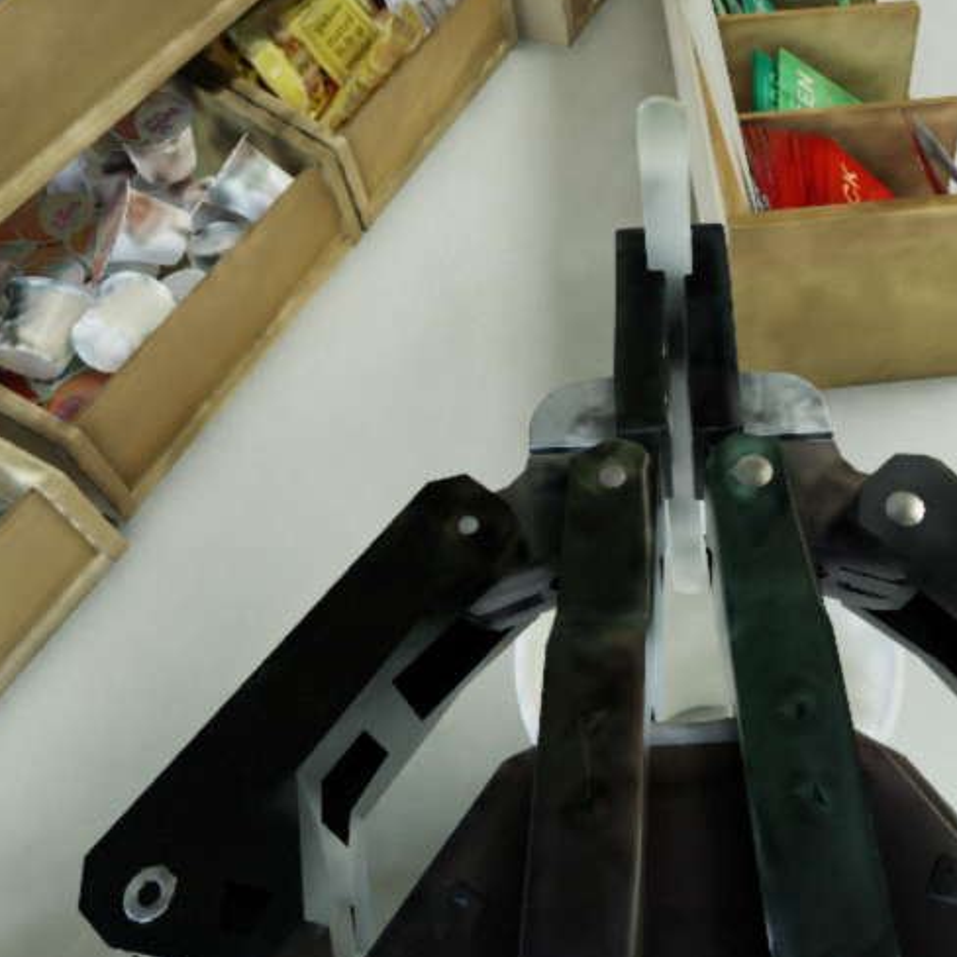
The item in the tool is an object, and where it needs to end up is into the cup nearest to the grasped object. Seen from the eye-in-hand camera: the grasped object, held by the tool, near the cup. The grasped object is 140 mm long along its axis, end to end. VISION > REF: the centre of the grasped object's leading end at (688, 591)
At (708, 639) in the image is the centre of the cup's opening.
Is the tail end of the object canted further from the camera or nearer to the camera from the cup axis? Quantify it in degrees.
1° nearer
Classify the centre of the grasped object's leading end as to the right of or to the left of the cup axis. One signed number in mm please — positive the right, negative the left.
-4
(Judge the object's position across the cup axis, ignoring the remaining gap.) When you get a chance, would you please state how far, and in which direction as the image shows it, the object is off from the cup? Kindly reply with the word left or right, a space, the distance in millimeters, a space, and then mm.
left 4 mm
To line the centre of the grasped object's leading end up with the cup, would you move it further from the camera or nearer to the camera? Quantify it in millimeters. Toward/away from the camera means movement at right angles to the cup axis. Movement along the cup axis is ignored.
10 mm nearer
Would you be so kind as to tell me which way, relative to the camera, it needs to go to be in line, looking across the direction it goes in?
Toward the camera
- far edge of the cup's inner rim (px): (700, 482)
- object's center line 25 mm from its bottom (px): (685, 539)
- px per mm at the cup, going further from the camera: 4.3
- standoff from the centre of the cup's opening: 3 mm
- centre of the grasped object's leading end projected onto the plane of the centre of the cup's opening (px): (688, 596)
